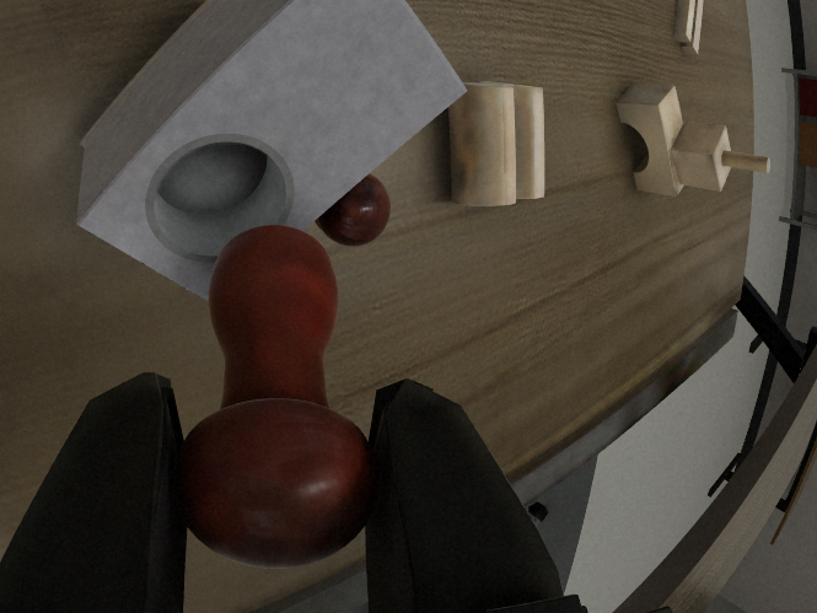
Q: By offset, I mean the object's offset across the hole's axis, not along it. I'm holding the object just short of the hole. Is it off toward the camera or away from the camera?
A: It's off away from the camera.
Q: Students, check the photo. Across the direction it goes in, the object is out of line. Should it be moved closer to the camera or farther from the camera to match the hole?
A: Closer
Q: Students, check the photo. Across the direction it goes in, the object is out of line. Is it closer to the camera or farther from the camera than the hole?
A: Farther
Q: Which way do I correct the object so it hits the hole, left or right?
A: left
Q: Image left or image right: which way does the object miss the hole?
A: Image right
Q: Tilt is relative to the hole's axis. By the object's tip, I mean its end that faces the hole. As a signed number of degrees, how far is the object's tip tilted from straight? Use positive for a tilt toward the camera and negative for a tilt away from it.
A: -6°
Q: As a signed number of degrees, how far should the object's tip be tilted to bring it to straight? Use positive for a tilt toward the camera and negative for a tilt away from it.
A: +6°
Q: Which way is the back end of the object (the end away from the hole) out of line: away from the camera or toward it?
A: Toward it
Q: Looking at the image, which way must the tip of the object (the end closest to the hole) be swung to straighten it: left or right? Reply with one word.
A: left
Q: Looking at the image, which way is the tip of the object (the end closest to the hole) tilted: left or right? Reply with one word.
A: right
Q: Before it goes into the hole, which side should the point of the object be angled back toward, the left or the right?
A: It should be angled back toward the left.
